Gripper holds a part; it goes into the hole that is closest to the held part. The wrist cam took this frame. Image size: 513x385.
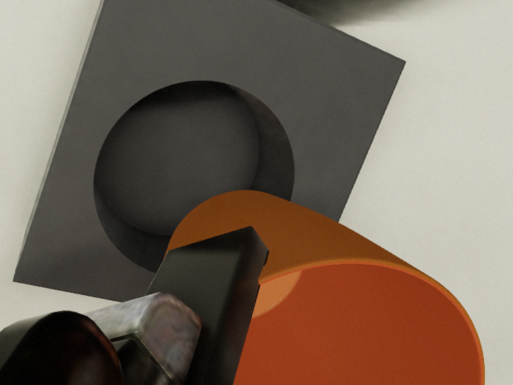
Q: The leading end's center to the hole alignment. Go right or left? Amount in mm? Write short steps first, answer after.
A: Leading end at [238, 258], hole at [199, 184]
Gap along the axis ≈ 3.5 mm
Pushed straight in, it lands at [235, 253]
Its miss has a component of 34.8 px right
Scale that way ≈ 2.81 px/mm
Offset = 34.8 / 2.81 = 12.4 mm
Answer: Left, 12.4 mm
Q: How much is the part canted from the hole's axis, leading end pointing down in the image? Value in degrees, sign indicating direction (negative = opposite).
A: -1
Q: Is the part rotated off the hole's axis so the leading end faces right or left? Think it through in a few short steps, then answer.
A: Leading end at [238, 258]
50 mm back along its center line: [279, 344]
If it were straight, that would be at [293, 339]
The difference has a component of 13.4 px left
At about 3.63 px/mm, that's 13.4 / 3.63 = 3.7 mm
Its tail end leans asin(3.7 / 50) = 4° that way, so its leading end points right
Answer: Right
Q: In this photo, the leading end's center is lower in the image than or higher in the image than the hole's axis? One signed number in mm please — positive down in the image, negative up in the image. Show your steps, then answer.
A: Leading end at [238, 258], hole at [199, 184]
Gap along the axis ≈ 3.5 mm
Pushed straight in, it lands at [235, 253]
Its miss has a component of 73.7 px down in the image
Scale that way ≈ 2.69 px/mm
Offset = 73.7 / 2.69 = 27.4 mm
Answer: 27.4
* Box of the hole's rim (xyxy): [93, 81, 294, 278]
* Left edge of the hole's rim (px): [92, 193]
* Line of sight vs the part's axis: 30 degrees
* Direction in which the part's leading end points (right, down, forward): [-0.22, -0.28, 0.93]
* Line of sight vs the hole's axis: 21 degrees
